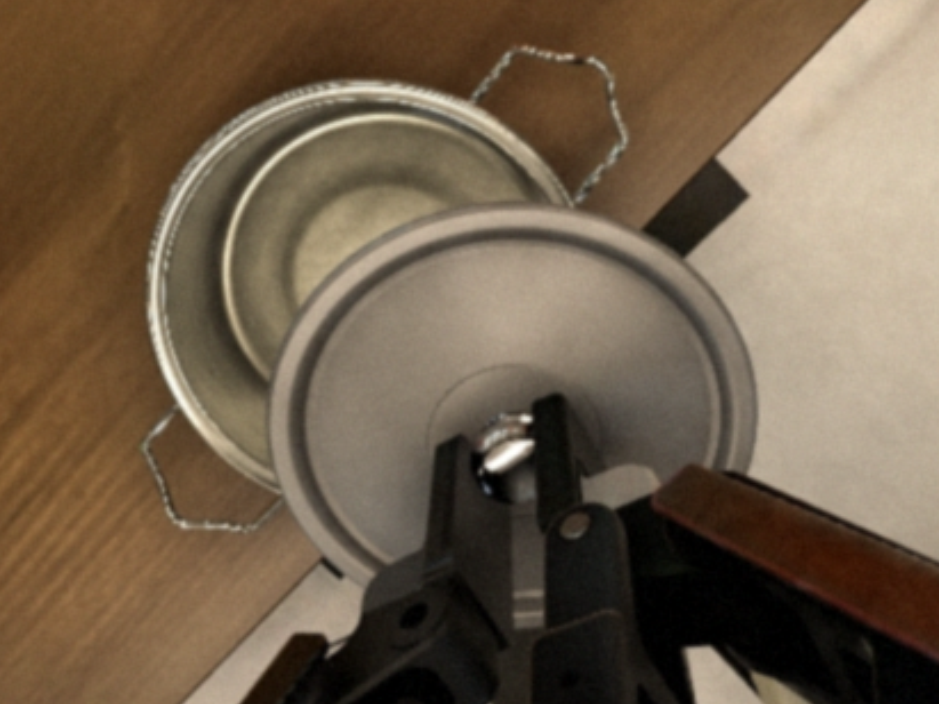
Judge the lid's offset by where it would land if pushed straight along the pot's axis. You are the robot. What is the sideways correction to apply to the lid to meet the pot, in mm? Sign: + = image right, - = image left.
-31 mm
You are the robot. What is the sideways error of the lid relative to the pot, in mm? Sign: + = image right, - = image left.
+31 mm
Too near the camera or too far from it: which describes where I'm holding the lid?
Too far from it.
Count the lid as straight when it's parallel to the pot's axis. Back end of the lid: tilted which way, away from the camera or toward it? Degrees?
Away from the camera, 8.9°
